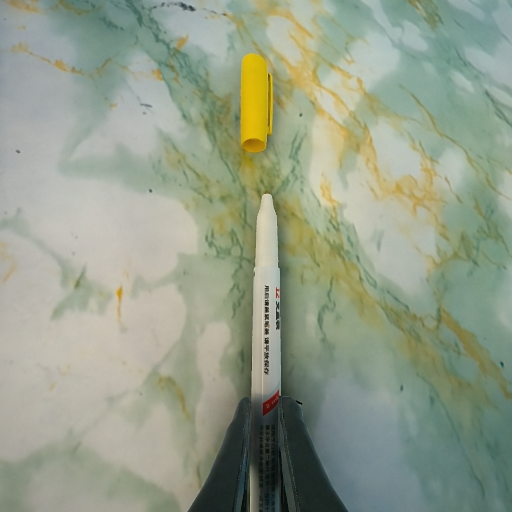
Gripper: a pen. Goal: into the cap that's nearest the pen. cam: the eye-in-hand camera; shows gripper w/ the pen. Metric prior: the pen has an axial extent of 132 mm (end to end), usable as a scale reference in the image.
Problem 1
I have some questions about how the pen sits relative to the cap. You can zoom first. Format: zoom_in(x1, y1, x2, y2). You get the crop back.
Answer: zoom_in(160, 110, 330, 280)
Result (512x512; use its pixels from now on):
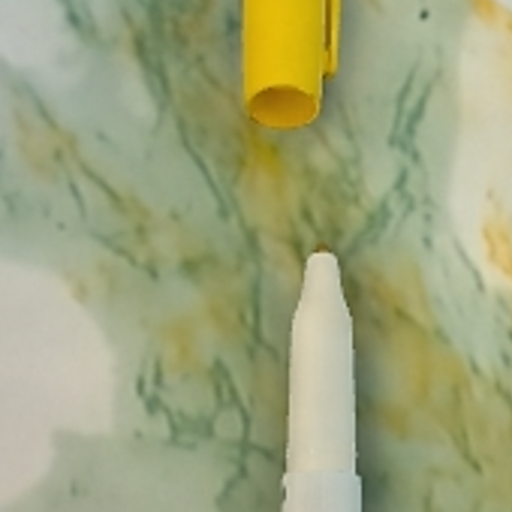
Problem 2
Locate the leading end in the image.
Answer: (322, 242)
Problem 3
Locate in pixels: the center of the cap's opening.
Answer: (282, 108)
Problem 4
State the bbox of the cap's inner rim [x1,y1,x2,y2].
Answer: [249, 86, 315, 127]
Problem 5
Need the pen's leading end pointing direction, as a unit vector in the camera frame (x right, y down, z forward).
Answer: [0.01, -0.98, 0.21]
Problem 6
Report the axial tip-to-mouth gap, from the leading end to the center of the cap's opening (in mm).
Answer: 19.7 mm
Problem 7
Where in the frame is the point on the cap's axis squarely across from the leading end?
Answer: (280, 237)
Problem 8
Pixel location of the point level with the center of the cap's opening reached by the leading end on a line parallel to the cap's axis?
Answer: (322, 114)
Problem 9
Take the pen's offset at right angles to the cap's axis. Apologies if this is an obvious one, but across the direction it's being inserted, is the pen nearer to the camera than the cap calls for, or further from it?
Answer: further
